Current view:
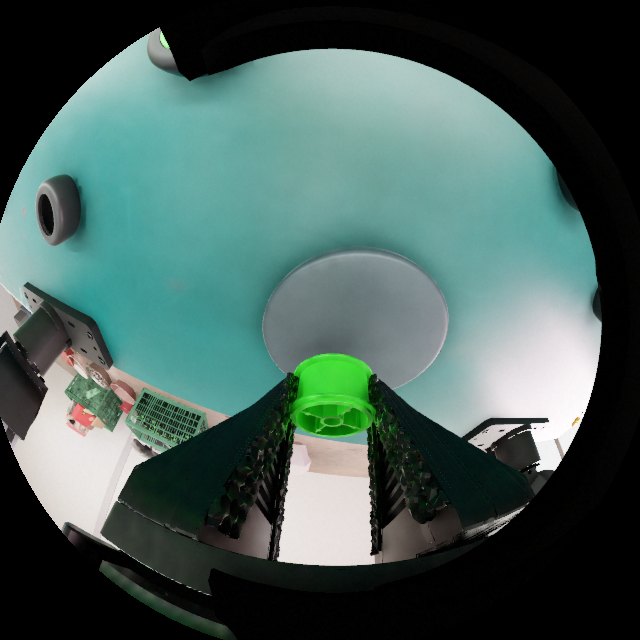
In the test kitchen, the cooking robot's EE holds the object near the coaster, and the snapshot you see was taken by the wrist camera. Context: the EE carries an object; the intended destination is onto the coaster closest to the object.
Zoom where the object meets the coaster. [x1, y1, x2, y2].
[160, 160, 500, 500]
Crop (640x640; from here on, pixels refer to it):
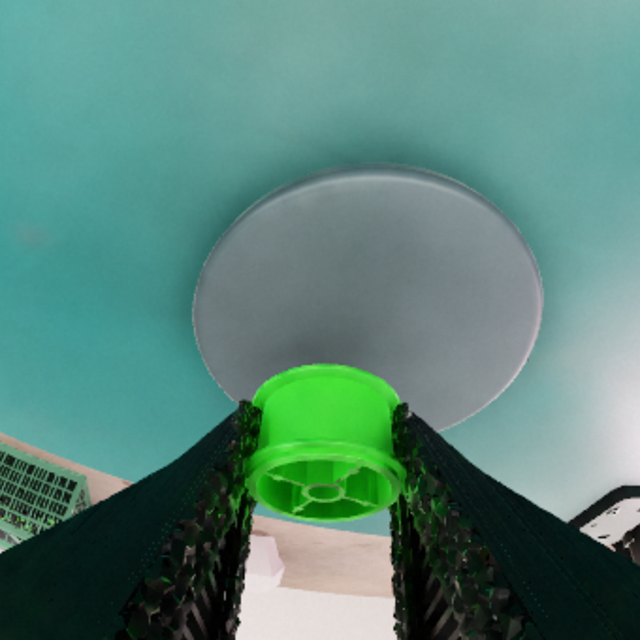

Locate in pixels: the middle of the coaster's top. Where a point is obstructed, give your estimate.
x=372, y=351

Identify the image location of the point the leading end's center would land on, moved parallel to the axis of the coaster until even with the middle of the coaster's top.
x=328, y=339

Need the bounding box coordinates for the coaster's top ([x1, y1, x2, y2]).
[231, 223, 508, 433]

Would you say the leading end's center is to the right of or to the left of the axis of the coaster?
left

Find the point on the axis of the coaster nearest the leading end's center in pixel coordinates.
x=378, y=421

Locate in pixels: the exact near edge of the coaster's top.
x=371, y=223

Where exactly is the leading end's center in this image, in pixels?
x=326, y=409

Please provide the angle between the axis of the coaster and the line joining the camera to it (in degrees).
44

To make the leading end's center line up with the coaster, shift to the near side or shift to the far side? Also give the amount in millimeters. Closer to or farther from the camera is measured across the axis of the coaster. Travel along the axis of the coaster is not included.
5.0 mm to the far side

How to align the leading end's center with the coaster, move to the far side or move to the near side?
far side

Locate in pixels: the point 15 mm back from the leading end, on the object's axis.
x=324, y=465

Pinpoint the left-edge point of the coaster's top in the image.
x=234, y=355

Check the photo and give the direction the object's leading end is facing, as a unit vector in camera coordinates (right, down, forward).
[0.07, -0.62, 0.78]

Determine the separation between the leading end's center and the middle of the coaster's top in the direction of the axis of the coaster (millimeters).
24.4

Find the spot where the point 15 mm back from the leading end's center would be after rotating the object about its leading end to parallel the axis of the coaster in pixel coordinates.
x=325, y=464
